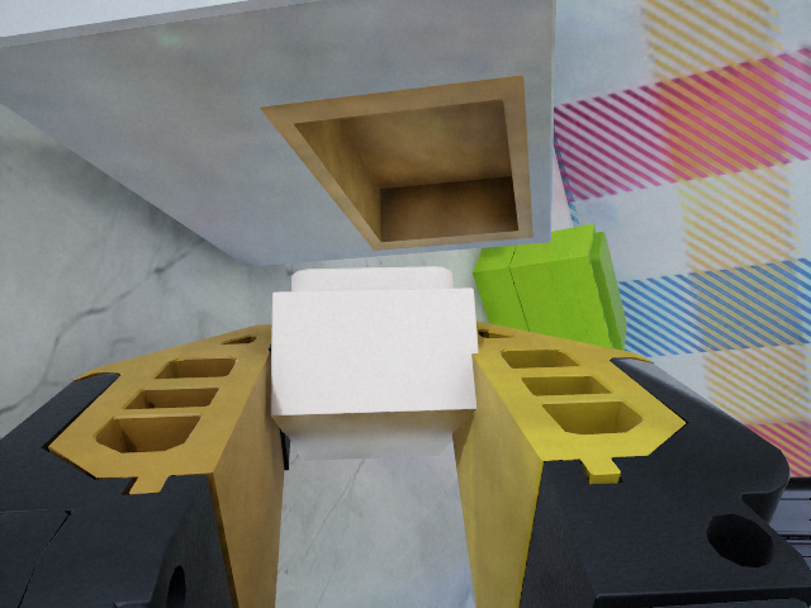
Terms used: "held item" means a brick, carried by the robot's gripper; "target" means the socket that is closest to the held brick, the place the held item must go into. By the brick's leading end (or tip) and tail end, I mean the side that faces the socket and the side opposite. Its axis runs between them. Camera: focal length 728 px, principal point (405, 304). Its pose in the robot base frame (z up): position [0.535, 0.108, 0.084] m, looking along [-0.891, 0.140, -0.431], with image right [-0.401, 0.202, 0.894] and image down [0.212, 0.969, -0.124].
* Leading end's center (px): (370, 319)
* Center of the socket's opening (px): (427, 187)
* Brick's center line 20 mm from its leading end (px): (373, 419)
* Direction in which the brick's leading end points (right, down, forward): [-0.04, -0.95, 0.31]
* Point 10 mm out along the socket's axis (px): (429, 234)
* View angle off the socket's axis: 68°
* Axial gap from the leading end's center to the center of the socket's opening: 26.8 mm
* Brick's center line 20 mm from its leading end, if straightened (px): (372, 420)
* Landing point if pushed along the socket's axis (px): (368, 193)
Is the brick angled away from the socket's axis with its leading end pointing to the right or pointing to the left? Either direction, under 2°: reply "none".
none
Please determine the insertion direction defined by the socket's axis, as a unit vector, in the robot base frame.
[-0.39, -0.92, 0.00]
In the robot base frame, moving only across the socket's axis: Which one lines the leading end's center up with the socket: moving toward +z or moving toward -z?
+z
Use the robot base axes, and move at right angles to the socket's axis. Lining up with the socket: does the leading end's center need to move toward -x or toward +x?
-x
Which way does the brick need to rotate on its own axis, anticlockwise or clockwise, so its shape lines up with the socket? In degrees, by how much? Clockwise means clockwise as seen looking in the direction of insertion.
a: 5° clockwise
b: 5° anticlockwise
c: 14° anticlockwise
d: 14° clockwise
c
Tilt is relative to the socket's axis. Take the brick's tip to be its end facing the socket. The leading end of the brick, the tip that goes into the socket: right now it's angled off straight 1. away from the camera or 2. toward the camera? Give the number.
1
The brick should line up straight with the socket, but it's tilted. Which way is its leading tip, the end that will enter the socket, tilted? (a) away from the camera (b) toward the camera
a
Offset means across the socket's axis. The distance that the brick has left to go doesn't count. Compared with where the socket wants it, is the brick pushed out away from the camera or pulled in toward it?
Pushed out
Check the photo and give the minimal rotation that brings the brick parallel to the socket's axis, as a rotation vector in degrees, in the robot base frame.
[-3, 1, 4]
